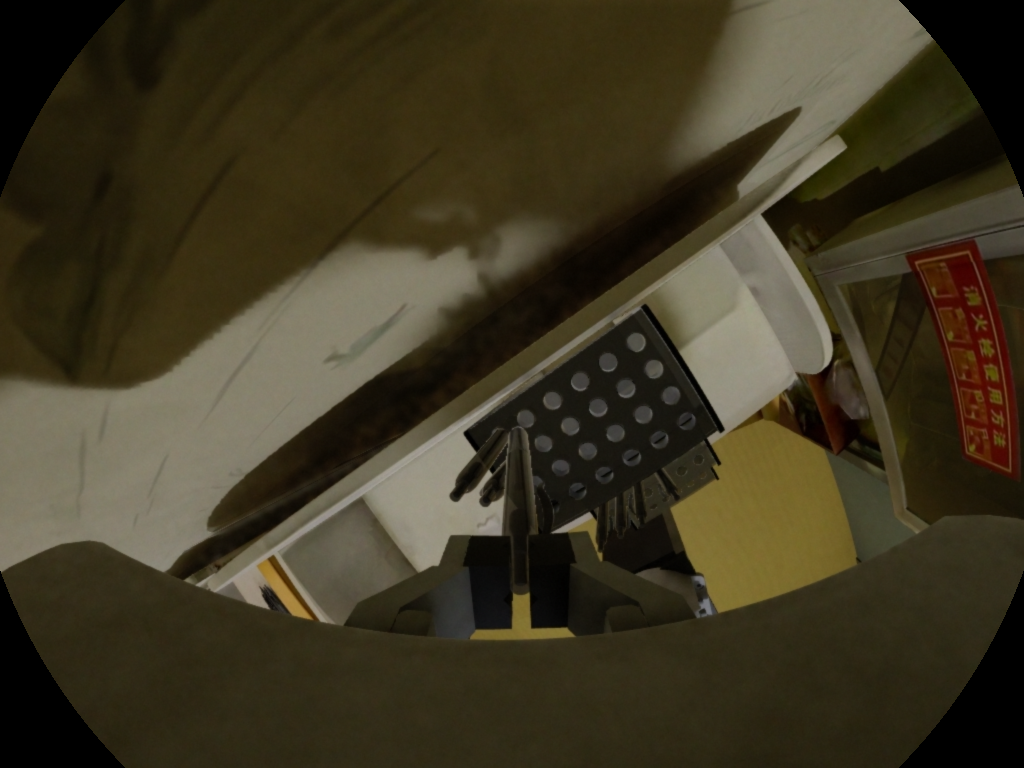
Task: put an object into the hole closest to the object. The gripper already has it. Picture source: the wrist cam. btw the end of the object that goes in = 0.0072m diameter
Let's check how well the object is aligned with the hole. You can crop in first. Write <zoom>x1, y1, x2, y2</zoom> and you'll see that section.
<zoom>460, 380, 560, 480</zoom>
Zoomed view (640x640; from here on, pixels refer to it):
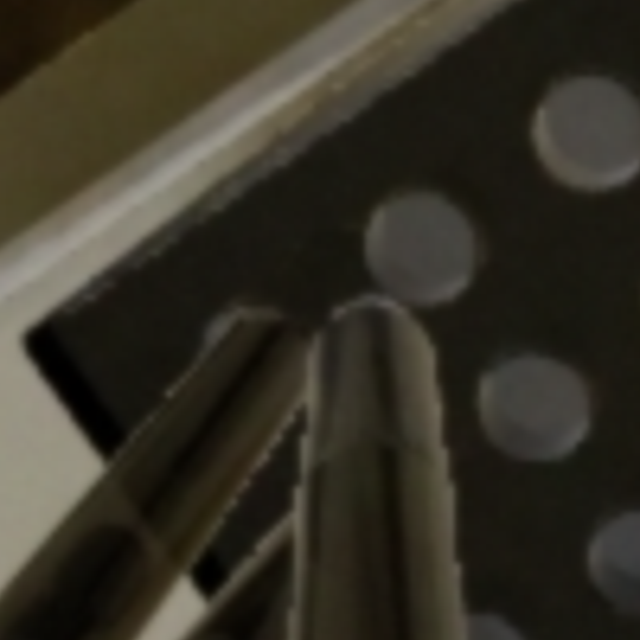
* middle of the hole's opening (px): [419, 250]
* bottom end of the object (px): [370, 313]
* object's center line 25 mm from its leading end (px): [372, 392]
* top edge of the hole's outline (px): [420, 194]
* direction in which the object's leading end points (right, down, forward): [0.01, -0.14, 0.99]
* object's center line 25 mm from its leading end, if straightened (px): [306, 386]
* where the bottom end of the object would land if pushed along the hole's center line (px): [404, 274]
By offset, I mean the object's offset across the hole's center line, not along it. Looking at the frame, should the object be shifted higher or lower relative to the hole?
Higher
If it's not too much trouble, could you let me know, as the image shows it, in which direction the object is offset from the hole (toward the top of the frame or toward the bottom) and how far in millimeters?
Toward the bottom of the frame, 2 mm
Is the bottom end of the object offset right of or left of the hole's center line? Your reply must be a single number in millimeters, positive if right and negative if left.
-2
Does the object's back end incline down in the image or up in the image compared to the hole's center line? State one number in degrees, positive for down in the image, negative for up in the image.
0.6
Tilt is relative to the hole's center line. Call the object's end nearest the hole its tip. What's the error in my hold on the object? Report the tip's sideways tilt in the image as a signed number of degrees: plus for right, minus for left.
-12.2°
